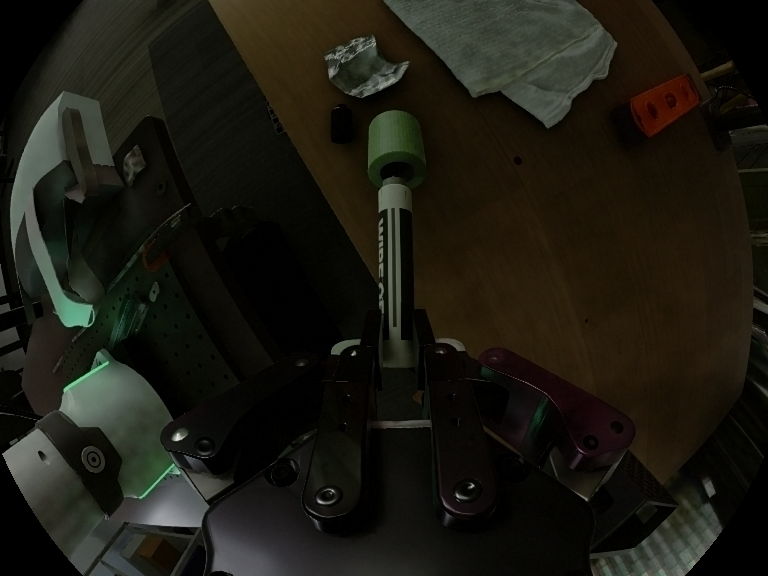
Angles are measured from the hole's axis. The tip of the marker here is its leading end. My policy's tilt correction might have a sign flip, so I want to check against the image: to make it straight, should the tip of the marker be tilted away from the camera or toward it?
The tip should be tilted away from the camera.

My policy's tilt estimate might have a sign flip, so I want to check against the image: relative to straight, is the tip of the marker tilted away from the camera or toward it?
The tip is tilted toward the camera.

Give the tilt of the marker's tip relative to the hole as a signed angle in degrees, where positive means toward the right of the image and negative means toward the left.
+1.6°

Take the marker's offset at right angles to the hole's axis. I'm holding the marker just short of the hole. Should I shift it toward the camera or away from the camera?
I should shift it away from the camera.

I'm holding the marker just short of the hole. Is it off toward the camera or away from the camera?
It's off toward the camera.

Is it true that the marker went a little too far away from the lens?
No

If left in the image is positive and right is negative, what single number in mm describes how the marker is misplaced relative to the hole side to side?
+1.8 mm

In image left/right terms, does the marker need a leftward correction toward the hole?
No
